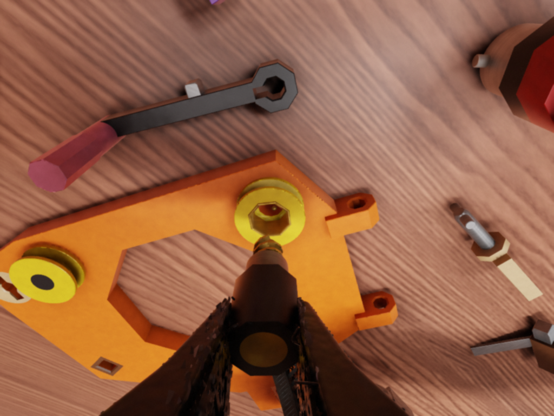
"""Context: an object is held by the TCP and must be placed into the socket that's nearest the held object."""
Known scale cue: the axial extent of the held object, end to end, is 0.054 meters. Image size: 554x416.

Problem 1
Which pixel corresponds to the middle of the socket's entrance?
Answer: (269, 220)

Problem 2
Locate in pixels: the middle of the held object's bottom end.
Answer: (268, 246)

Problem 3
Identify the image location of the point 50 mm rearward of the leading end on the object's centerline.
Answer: (264, 339)

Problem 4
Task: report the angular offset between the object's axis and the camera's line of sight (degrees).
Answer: 31°

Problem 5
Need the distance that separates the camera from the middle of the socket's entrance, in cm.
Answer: 15.0 cm

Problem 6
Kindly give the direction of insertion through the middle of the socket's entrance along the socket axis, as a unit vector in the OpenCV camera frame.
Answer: [0.00, -0.53, 0.85]

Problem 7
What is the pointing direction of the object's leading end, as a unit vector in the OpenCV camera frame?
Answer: [0.00, -0.41, 0.91]

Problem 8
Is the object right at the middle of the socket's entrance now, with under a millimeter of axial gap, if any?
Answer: no

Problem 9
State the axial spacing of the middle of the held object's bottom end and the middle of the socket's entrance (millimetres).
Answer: 19.2 mm

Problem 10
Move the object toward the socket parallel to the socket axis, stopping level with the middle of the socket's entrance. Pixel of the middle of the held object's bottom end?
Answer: (269, 220)

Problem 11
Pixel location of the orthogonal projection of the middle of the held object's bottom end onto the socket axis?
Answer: (268, 245)

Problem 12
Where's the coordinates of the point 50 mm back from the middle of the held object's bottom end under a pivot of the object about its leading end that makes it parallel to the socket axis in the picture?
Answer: (263, 356)

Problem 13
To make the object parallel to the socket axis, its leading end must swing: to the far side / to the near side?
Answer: near side

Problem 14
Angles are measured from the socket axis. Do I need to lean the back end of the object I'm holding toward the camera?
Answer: No.

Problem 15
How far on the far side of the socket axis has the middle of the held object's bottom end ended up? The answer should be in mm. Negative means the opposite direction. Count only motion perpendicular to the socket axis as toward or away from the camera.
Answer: +0.3
